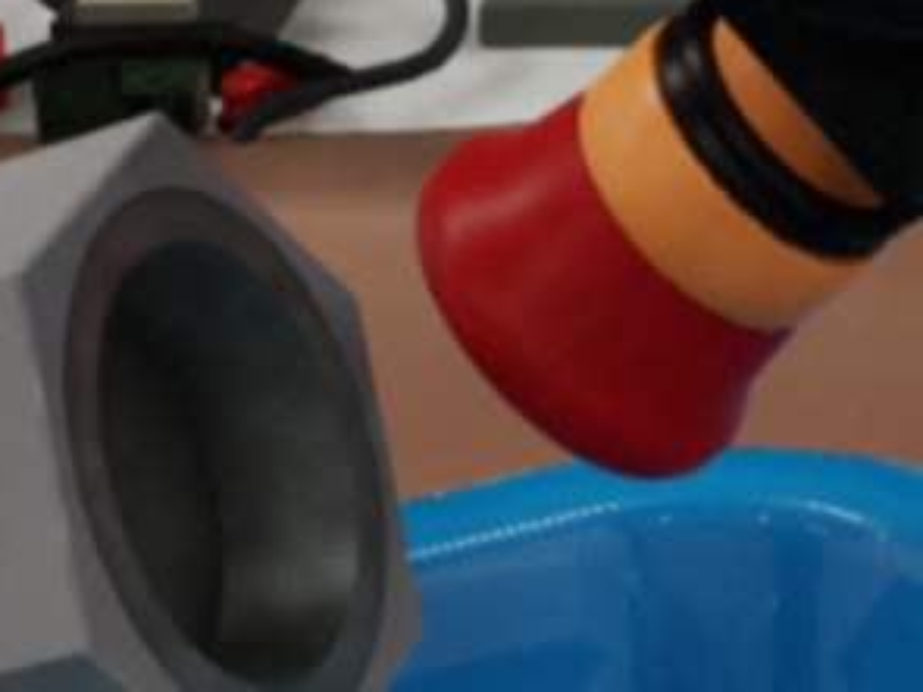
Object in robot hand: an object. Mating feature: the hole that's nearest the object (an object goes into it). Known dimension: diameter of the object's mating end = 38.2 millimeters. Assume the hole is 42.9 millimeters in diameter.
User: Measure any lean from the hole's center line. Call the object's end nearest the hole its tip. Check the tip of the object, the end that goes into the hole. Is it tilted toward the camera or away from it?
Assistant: Away from it
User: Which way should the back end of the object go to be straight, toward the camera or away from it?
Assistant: Away from the camera, by 5°.
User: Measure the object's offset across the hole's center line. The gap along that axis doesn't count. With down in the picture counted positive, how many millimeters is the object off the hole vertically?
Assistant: -3.9 mm
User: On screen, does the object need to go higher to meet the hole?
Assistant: No
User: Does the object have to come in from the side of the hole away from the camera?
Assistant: Yes
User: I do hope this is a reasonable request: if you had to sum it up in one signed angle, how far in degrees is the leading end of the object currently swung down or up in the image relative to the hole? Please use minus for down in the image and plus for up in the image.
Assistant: -22°
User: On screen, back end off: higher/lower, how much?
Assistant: Higher, 22°
